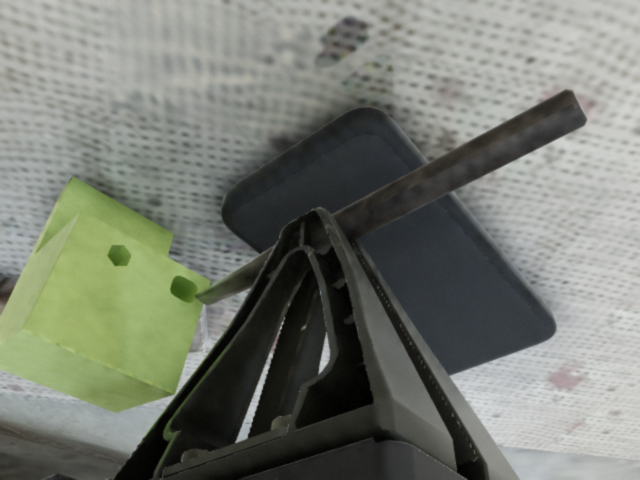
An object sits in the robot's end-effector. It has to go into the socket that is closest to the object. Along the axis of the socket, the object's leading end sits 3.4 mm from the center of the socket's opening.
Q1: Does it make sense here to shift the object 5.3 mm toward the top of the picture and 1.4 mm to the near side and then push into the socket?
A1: No. Tilt the object's back end 13.8 degrees to the near side, pivoting on its leading end. Then make that move, and push it straight in.
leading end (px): (202, 300)
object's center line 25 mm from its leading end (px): (265, 267)
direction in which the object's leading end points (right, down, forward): [-0.78, 0.40, 0.47]
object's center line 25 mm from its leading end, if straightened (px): (252, 275)
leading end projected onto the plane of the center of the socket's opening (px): (196, 303)
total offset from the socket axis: 5.5 mm
